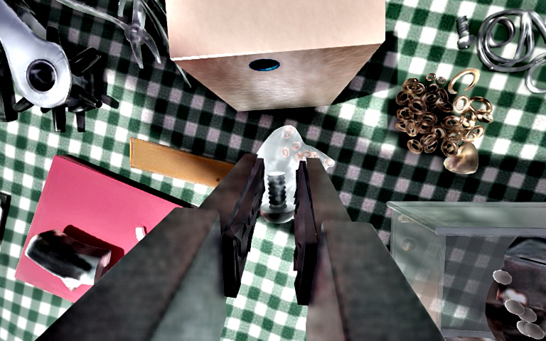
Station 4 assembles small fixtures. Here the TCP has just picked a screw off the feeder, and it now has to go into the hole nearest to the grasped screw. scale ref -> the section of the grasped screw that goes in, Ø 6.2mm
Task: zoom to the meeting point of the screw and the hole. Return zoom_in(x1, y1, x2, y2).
zoom_in(180, 20, 430, 270)
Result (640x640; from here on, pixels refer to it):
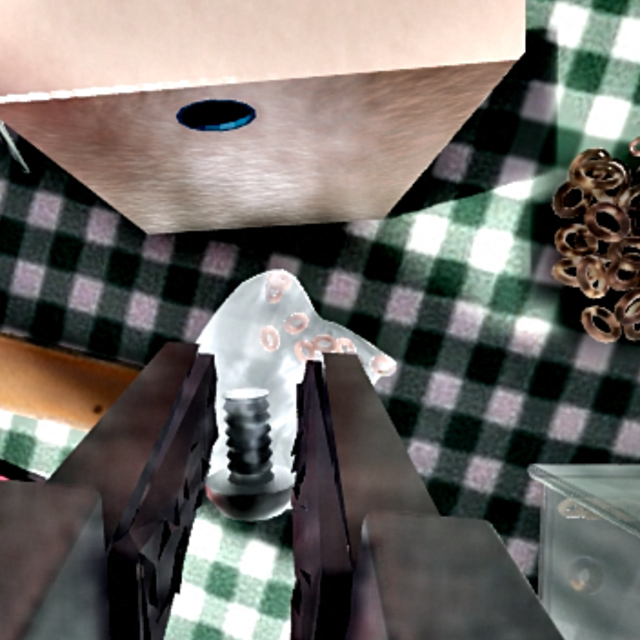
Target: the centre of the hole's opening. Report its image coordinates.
(216, 116)
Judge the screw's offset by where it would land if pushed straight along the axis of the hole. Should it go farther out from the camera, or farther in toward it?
Farther in toward the camera, 3.6 mm.
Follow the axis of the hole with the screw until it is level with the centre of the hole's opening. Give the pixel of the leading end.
(233, 127)
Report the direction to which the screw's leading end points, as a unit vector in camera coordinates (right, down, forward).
[-0.07, -0.98, -0.19]
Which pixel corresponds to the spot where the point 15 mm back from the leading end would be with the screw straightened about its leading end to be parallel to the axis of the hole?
(250, 508)
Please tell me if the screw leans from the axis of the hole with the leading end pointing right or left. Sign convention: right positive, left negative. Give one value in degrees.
-2
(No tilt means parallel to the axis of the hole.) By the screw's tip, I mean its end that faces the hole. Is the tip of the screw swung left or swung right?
It's swung left.
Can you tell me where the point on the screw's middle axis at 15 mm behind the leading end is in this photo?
(253, 504)
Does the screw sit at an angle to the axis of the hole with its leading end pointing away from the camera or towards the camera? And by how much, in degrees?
towards, 6 degrees
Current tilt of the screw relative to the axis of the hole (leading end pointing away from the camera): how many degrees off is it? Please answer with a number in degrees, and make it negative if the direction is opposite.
-6
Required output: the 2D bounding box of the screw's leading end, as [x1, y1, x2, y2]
[221, 388, 269, 398]
